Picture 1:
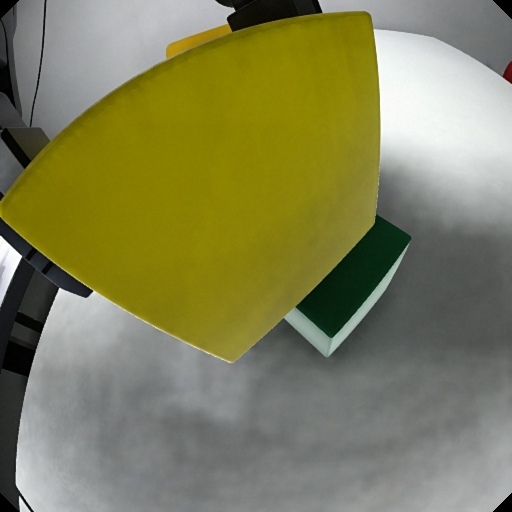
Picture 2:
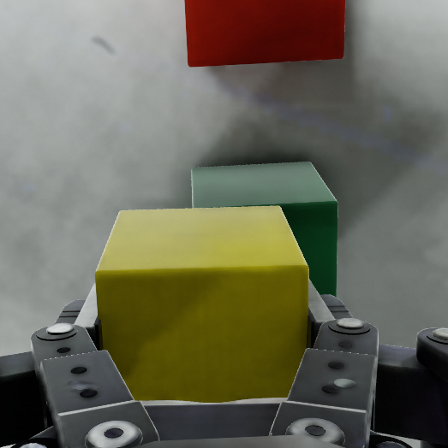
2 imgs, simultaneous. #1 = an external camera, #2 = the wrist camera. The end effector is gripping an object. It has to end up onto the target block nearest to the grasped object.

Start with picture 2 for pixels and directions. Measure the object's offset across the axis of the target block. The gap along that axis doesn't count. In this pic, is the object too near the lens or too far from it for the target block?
Too near
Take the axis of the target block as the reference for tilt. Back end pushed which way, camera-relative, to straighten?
Away from the camera.
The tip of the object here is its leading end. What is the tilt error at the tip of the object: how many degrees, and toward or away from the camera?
3.8° away from the camera
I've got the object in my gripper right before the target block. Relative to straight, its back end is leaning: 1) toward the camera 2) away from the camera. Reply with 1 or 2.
1
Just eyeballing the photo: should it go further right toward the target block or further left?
It should go further right.
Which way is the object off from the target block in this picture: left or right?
left
